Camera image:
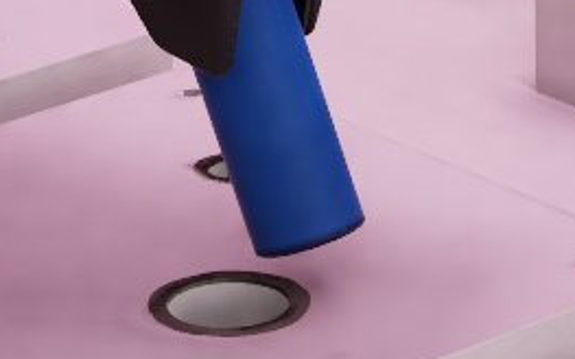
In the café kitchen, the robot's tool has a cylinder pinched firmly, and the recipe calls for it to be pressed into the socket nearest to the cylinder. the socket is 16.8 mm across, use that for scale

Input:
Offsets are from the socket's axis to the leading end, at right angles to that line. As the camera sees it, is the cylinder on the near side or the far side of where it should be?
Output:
the far side

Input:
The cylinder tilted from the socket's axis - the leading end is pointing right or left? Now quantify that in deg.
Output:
Right, 16°

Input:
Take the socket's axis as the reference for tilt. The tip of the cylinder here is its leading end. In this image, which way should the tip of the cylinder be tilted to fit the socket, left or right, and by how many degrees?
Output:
Left, 16 degrees

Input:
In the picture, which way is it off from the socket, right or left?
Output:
right

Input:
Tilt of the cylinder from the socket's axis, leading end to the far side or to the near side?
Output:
Near side
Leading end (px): (311, 239)
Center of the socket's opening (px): (228, 302)
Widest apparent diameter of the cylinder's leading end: 115 px
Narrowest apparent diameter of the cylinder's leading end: 19 px
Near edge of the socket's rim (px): (228, 328)
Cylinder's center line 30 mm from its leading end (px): (242, 34)
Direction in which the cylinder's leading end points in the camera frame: [0.32, 0.94, 0.09]
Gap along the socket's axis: 6.7 mm
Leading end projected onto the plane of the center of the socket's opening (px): (312, 284)
